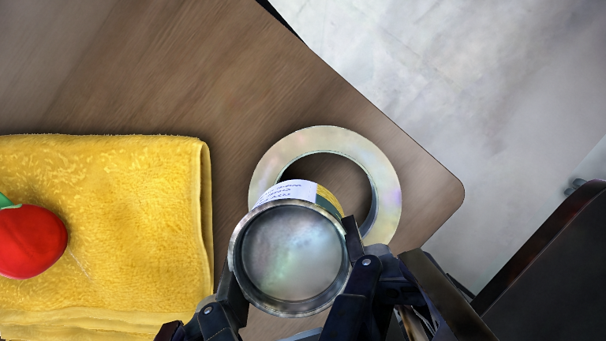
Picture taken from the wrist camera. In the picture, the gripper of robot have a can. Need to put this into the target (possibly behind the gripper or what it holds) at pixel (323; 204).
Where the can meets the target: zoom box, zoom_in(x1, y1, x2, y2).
zoom_in(130, 71, 400, 341)
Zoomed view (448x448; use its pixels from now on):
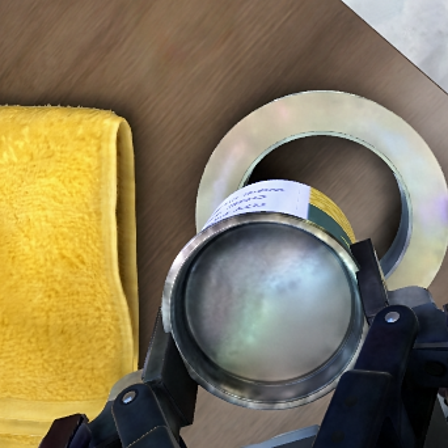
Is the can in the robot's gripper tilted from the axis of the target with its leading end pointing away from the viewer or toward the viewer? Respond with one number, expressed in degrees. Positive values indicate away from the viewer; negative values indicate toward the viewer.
-1
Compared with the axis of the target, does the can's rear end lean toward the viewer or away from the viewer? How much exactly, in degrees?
Away, 1°
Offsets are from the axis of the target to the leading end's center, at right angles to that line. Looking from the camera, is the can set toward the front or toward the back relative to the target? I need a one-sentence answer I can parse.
It is set toward the back.
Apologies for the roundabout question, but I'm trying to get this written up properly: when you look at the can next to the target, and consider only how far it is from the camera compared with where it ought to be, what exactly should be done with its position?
Move it closer to the camera
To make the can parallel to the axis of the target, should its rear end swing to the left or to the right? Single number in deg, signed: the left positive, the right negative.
0
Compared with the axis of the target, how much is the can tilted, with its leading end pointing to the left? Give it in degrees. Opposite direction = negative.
0
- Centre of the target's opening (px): (321, 220)
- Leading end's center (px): (278, 255)
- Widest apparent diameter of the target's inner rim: 173 px
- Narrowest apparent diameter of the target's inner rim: 166 px
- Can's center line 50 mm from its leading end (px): (267, 306)
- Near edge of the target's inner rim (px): (331, 134)
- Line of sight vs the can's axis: 20°
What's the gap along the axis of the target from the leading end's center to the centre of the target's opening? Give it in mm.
Unclear from nearly end-on: probably 9 to 37 mm. A side view would settle it.
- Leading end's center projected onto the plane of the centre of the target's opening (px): (282, 239)
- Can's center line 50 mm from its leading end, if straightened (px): (268, 304)
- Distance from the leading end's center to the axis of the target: 19.5 mm
